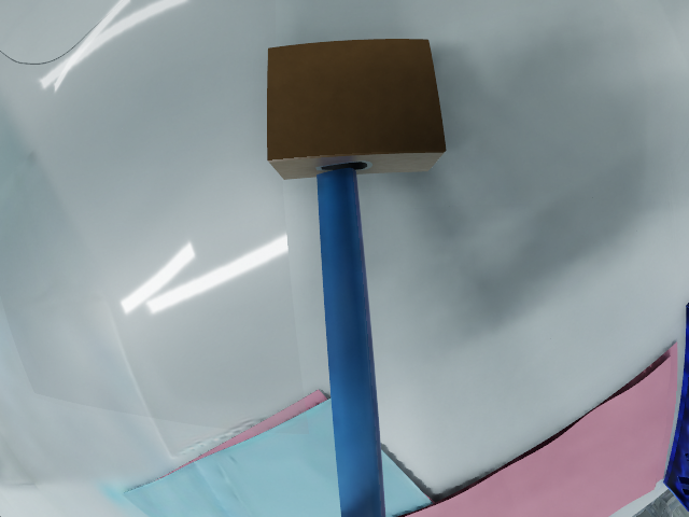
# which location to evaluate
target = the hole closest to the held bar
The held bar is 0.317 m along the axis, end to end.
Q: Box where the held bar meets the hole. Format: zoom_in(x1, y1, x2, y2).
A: zoom_in(290, 140, 430, 280)
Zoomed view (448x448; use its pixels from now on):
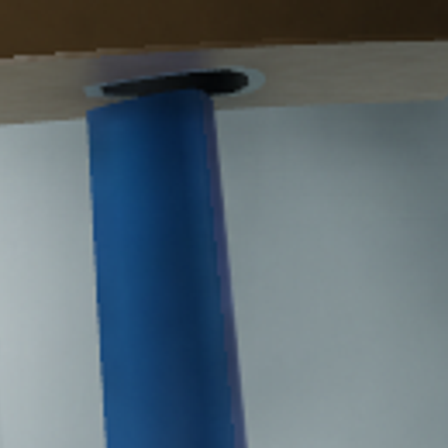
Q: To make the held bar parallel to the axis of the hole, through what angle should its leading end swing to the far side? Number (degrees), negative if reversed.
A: -15
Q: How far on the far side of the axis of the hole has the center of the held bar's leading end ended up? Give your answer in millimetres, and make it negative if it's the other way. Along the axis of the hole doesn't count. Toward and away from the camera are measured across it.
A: 2
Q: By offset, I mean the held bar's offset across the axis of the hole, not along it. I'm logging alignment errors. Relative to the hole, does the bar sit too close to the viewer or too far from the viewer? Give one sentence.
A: It sits too far from the viewer.
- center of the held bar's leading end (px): [151, 110]
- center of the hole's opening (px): [175, 85]
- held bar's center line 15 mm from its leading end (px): [161, 243]
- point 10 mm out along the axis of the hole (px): [181, 181]
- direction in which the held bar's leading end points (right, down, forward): [-0.08, -0.96, 0.27]
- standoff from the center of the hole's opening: 2 mm
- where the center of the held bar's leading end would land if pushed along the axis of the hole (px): [149, 92]
